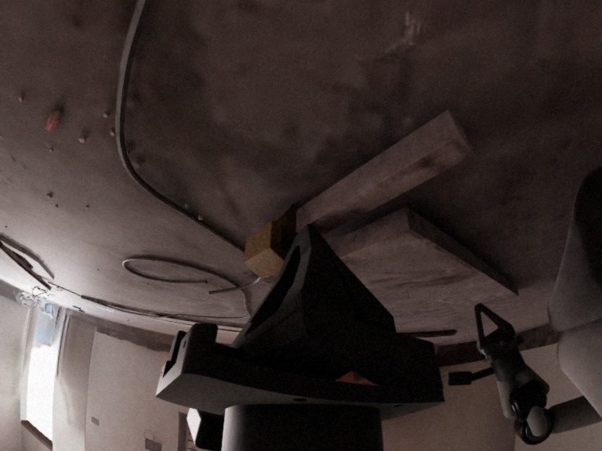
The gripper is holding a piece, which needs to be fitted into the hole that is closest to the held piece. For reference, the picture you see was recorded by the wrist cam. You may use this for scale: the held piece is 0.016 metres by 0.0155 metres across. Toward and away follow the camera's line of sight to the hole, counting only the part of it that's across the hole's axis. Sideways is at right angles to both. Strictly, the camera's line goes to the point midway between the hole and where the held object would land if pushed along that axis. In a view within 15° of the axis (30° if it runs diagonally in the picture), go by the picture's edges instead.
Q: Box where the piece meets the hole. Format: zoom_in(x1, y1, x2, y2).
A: zoom_in(250, 160, 370, 280)
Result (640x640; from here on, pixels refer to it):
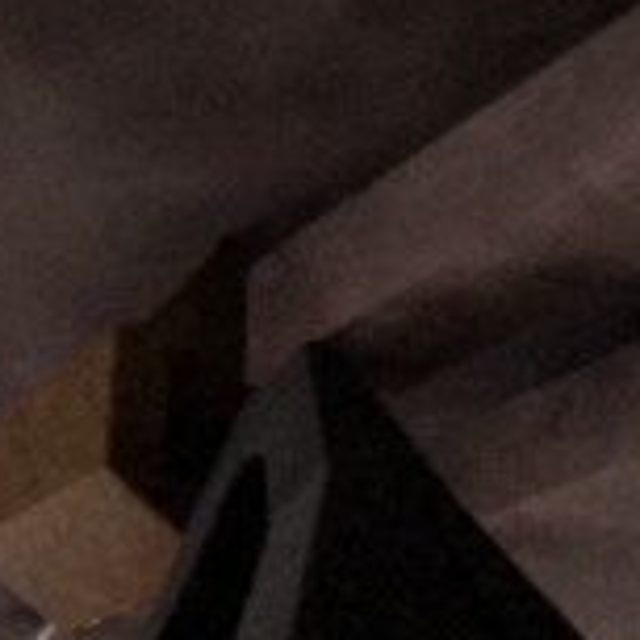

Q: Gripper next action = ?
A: Move the piece 4 mm toward the bottom of the picture and 6 mm nearer to the camera. Then push it straight in.

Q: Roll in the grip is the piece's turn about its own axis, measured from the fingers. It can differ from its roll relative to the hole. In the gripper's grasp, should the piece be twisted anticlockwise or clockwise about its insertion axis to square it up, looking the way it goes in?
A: Clockwise

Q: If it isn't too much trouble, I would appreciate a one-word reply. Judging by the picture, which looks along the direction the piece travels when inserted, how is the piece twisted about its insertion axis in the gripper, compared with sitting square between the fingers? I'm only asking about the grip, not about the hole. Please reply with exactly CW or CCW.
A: CCW

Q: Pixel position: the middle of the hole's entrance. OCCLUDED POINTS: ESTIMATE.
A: (222, 428)

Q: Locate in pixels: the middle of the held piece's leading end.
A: (300, 344)

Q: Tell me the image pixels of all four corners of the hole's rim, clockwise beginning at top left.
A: (169, 349), (279, 388), (276, 506), (161, 472)

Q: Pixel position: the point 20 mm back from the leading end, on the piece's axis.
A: (413, 277)

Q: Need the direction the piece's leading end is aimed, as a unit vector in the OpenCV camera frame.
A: [-0.60, 0.36, 0.71]

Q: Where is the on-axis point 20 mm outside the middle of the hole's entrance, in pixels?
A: (325, 371)

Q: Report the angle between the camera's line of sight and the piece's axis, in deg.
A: 46

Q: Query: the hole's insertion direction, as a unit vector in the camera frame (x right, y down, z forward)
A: [-0.60, 0.36, 0.72]

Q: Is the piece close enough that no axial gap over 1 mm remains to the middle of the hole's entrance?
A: no

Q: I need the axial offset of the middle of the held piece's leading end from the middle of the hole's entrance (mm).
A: 13

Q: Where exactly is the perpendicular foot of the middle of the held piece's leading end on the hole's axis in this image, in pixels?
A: (287, 392)

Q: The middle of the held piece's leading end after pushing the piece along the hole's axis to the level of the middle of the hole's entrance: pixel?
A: (236, 381)

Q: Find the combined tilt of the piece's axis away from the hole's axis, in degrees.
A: 0
